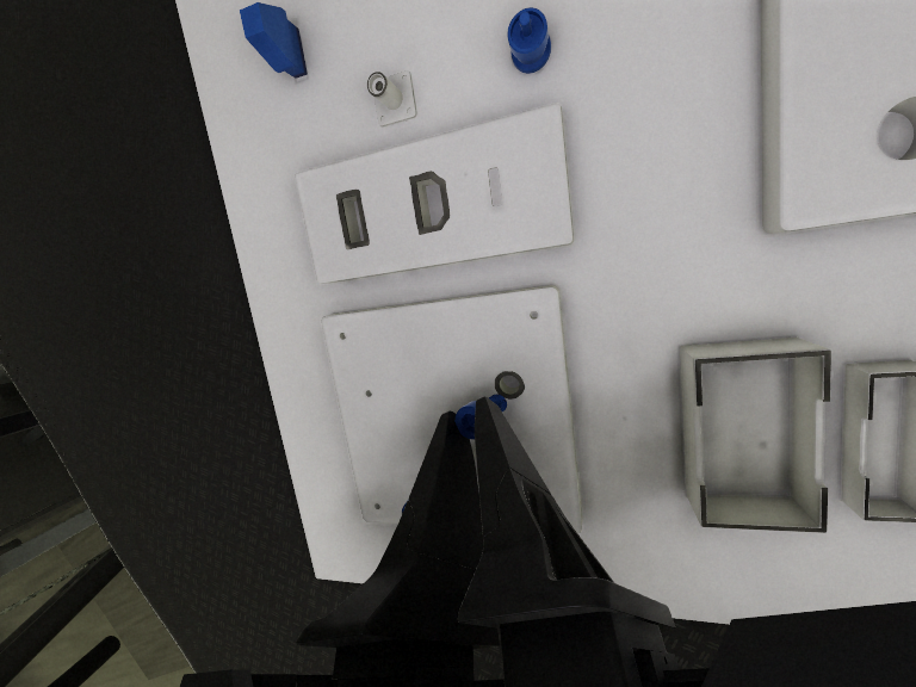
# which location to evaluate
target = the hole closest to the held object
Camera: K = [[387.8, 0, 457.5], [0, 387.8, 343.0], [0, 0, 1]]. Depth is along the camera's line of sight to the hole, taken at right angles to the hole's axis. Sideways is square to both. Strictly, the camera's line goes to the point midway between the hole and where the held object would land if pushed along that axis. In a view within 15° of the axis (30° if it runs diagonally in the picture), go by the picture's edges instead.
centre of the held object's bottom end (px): (498, 403)
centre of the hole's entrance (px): (509, 385)
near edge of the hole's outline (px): (513, 376)
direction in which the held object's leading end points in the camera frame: [0.46, -0.13, 0.88]
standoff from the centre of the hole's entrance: 2.0 mm
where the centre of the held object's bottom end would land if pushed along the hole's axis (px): (499, 401)
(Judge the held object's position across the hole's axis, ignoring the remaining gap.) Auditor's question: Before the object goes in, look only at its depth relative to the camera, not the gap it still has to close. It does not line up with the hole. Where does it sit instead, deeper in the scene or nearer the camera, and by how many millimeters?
Deeper in the scene, 8.9 mm
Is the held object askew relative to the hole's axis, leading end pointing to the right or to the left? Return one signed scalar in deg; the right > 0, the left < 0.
12
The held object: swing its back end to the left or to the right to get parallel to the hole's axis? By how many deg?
12° right
